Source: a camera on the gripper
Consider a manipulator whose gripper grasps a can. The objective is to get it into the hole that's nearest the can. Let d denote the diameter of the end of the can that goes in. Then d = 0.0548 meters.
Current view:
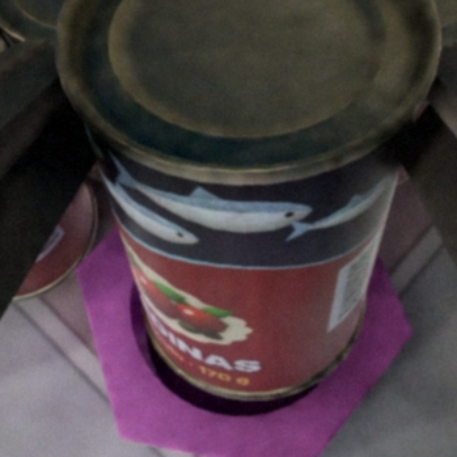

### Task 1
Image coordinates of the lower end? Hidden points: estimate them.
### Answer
[252, 290]

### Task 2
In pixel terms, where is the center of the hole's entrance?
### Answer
[240, 299]

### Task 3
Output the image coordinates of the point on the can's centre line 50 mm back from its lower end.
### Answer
[250, 172]

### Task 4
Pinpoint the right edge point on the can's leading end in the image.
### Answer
[364, 289]

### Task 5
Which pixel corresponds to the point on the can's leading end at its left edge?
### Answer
[142, 292]

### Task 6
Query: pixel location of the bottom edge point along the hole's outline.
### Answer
[241, 416]

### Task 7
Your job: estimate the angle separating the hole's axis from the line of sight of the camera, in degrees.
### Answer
13 degrees

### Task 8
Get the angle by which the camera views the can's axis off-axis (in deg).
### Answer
26 degrees

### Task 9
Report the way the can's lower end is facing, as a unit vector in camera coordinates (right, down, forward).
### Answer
[0.03, 0.58, 0.82]

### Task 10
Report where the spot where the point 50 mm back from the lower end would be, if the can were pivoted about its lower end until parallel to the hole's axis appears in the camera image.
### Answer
[256, 224]

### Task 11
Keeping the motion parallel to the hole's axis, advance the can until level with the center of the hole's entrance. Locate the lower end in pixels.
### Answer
[252, 299]

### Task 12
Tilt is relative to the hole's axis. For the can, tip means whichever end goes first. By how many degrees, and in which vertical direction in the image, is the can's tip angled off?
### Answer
12° down

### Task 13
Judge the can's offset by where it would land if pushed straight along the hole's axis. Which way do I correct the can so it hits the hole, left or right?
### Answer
left

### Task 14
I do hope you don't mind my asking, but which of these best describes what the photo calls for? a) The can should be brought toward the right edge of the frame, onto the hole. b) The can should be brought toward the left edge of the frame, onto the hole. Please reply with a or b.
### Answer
b

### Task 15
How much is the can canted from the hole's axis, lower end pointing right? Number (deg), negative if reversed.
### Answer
+1

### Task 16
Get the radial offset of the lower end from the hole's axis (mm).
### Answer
3 mm
